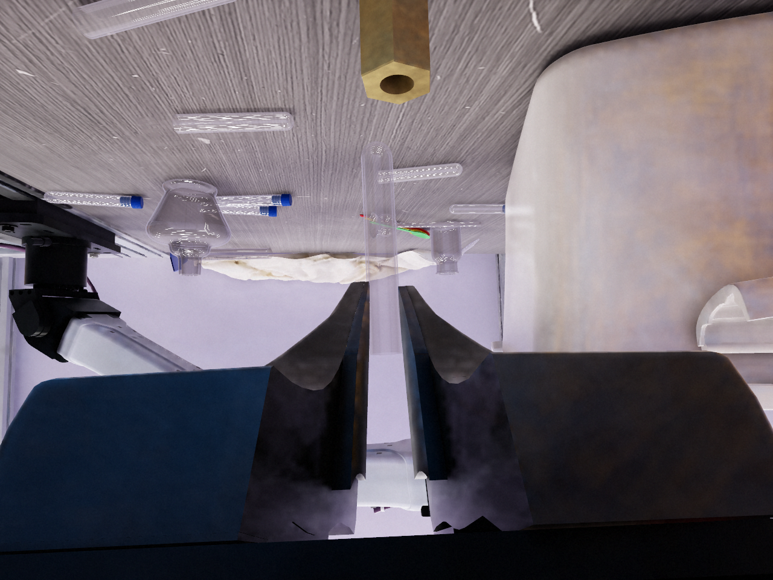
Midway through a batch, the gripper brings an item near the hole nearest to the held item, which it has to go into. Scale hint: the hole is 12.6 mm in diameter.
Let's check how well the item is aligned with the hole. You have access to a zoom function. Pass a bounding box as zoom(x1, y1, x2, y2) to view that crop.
zoom(260, 50, 520, 310)
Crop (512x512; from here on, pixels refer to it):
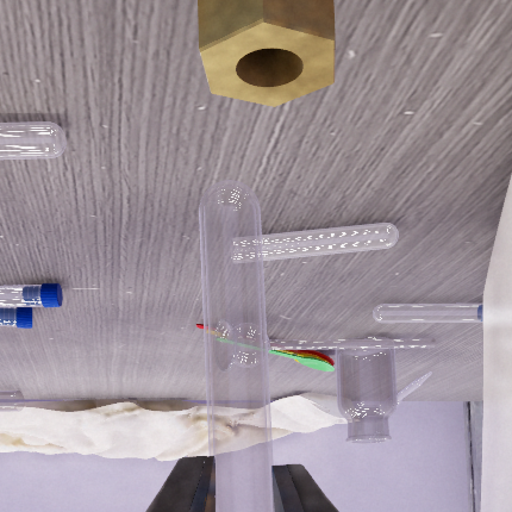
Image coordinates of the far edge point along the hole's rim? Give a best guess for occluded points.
(269, 87)
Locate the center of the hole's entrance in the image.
(269, 68)
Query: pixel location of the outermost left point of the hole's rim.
(235, 69)
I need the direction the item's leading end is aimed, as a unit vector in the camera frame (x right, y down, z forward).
[-0.05, -1.00, 0.07]
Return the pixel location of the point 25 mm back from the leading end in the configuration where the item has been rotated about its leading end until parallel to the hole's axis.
(232, 312)
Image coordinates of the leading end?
(228, 182)
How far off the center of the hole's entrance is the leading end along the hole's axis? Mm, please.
19.9 mm
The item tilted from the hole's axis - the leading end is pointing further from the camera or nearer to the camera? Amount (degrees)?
0 deg
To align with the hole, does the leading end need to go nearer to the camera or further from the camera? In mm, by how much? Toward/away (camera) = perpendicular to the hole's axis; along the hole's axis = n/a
3.8 mm nearer
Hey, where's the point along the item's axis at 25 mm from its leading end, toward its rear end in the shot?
(234, 312)
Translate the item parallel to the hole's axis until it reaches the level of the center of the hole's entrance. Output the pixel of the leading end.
(225, 81)
